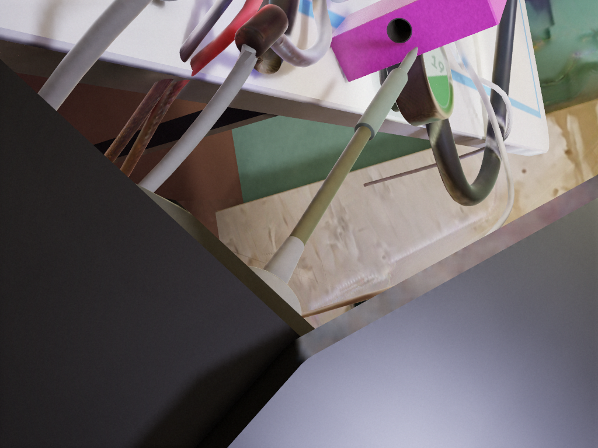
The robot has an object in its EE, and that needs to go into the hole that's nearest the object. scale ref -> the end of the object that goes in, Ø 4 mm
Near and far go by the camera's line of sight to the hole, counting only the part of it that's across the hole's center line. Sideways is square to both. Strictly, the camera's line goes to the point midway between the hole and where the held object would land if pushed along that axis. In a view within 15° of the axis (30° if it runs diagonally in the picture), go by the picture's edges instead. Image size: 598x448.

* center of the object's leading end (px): [416, 48]
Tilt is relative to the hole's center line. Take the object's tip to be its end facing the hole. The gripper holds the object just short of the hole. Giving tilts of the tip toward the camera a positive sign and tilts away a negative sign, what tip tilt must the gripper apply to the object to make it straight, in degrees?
-3°
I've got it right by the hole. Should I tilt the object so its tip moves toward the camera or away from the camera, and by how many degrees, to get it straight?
Tip away from the camera, 3°
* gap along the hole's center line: 6 mm
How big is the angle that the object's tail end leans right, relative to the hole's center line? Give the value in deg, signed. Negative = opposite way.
-1
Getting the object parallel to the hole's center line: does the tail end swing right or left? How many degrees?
1 degree right
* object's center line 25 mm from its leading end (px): [400, 74]
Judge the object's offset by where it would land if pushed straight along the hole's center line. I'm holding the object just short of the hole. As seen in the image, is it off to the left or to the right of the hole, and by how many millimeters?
To the right, 10 mm
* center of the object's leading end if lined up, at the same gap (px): [395, 36]
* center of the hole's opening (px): [399, 30]
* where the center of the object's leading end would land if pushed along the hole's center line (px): [419, 42]
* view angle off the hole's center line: 23 degrees
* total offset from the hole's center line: 10 mm
